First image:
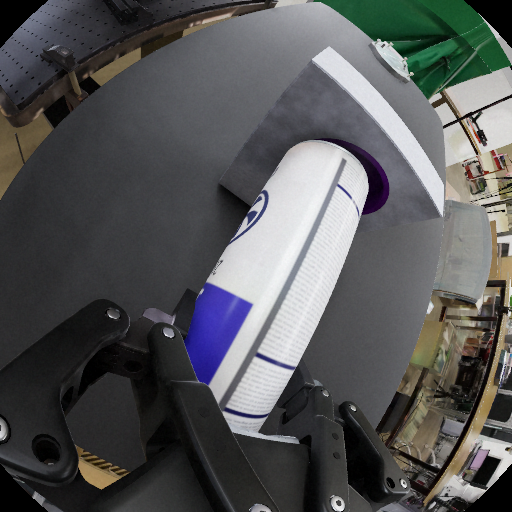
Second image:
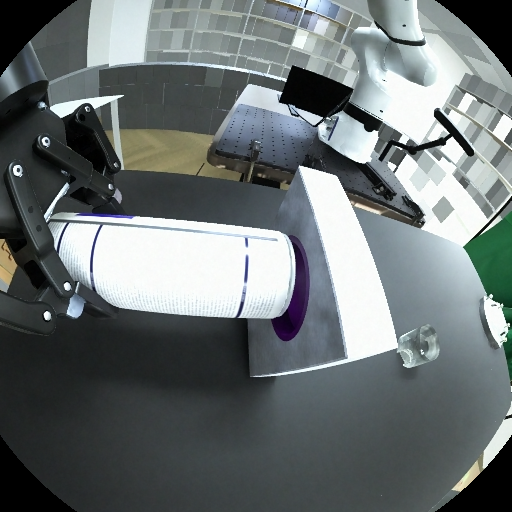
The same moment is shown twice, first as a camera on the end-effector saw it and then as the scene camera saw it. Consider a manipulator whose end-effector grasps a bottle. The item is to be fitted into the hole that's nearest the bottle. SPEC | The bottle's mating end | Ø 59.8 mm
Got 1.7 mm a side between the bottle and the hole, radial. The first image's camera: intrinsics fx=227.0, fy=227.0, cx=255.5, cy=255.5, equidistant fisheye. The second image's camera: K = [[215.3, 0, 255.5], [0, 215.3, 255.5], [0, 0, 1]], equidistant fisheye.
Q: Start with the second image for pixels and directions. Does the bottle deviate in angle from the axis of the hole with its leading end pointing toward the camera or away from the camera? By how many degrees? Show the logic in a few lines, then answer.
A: If it were straight, the bottle would be seen about 70° from end-on
It's seen about 69° from end-on
Its tail end leans 70 - 69 = 1° toward the camera, so its leading end points away from the camera
So: 1° away

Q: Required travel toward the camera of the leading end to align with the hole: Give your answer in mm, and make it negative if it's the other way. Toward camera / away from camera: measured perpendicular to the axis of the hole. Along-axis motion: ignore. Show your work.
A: The second image: leading end at [278, 275], hole at [284, 288]
The first image: leading end at [326, 174], hole at [338, 181]
Let g be the gap along the axis, d the offset away from the second image's camera, and s the offset downward in the second image
s ≈ -8.7 mm
In the second image it looks 5.0 mm out along the axis: 0.93 g + 0.37 d + 0.01 s = 5.0
In the first image it looks -9.4 mm across the axis (right is positive): -0.83 d + 0.55 s = -9.4
Solving: g = 3.3 mm, d = 5.6 mm
So: 5.6

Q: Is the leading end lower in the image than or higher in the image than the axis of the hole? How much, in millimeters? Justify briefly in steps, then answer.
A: Leading end at [278, 275], hole at [284, 288]
Gap along the axis ≈ 3.3 mm
Pushed straight in, it lands at [282, 275]
Its miss has a component of 12.6 px up in the image
Scale that way ≈ 1.46 px/mm
Offset = 12.6 / 1.46 = 8.6 mm
So: 8.6 mm higher
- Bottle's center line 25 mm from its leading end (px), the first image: [313, 201]
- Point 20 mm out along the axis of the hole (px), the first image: [329, 202]
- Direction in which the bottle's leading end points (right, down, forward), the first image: [0.47, -0.84, 0.28]
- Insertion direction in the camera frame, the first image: [0.48, -0.83, 0.27]
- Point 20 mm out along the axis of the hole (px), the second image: [255, 286]
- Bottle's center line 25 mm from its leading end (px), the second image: [242, 272]
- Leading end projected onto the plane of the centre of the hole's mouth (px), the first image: [327, 171]

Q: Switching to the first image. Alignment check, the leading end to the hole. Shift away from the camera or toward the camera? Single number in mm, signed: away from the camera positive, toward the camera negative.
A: 3.8

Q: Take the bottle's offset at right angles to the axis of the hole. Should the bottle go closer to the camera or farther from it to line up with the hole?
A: Farther

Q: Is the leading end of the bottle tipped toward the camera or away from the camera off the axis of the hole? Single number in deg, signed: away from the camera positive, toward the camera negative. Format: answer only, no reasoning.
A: 0

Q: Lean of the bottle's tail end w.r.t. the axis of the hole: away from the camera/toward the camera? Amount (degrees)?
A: 0°
